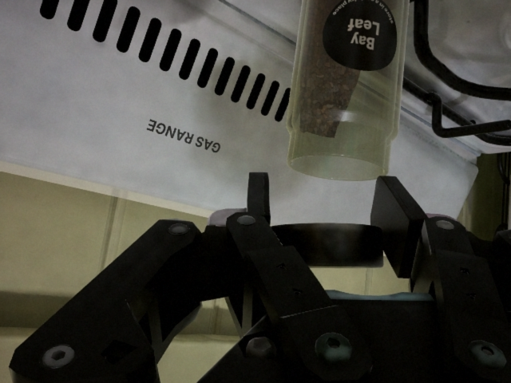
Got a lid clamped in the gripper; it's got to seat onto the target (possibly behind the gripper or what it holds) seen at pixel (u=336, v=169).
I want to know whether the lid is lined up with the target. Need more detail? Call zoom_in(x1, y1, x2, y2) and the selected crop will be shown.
zoom_in(210, 100, 410, 300)
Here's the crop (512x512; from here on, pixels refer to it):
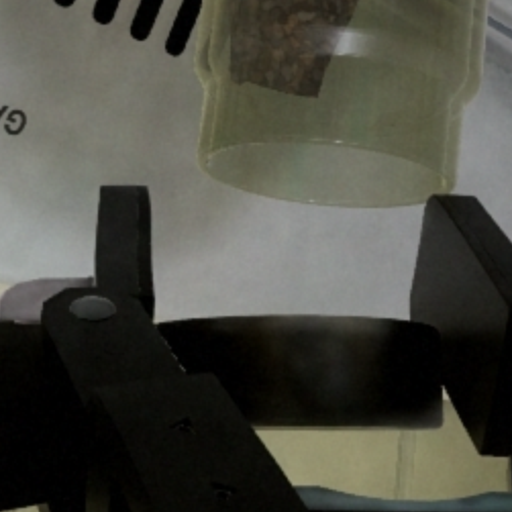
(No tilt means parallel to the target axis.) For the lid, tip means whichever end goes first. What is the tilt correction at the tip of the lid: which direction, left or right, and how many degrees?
Right, 7°
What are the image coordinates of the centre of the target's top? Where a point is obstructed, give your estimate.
(323, 178)
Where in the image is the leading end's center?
(284, 330)
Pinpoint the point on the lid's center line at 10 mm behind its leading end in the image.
(285, 400)
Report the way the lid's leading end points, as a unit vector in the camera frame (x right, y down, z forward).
[0.01, -0.98, 0.18]
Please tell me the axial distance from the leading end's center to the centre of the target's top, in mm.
23
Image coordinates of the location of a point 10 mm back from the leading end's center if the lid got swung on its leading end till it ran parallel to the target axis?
(276, 399)
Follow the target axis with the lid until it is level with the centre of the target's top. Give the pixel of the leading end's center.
(301, 177)
